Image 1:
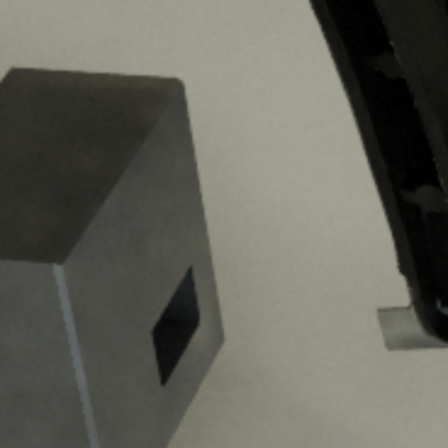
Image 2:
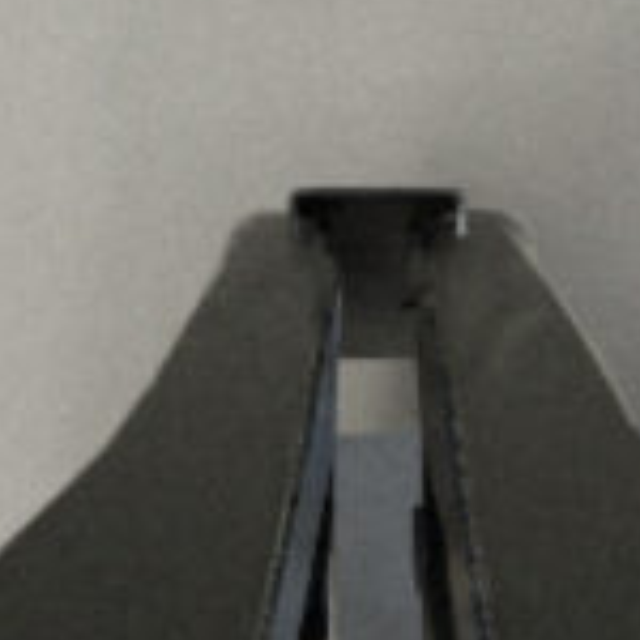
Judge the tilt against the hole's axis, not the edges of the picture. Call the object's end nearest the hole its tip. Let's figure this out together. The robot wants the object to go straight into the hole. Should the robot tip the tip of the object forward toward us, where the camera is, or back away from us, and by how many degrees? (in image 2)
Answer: Forward toward us, 8 degrees.
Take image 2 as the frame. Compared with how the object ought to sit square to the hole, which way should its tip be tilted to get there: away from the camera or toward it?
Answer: Toward it
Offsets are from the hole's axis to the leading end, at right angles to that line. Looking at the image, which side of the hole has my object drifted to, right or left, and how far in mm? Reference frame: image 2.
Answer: Left, 7 mm
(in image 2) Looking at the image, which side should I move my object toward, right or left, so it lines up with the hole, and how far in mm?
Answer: Right, 7 mm
